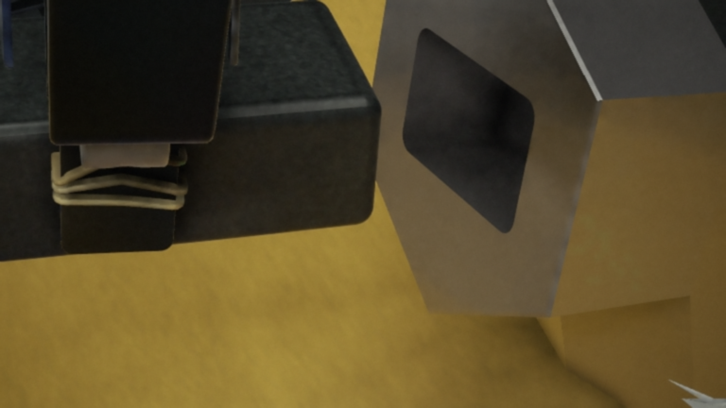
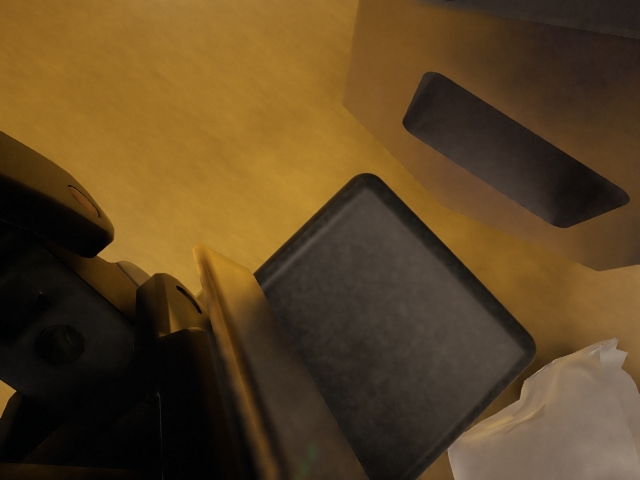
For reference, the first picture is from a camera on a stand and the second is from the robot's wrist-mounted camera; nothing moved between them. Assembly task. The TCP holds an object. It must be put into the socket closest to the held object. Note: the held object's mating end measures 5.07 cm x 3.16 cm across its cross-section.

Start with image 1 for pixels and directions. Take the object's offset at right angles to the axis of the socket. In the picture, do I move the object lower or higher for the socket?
Move it lower in the picture.
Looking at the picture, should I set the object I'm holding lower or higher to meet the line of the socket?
lower
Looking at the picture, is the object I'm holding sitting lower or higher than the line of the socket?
higher
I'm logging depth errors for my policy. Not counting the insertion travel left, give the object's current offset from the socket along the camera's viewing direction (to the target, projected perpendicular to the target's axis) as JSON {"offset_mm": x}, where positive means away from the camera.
{"offset_mm": -1.9}
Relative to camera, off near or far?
Near
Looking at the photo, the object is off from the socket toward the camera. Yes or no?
Yes
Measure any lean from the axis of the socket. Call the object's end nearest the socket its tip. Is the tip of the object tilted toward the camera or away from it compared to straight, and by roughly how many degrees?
Toward the camera, 13°
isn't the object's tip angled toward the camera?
yes
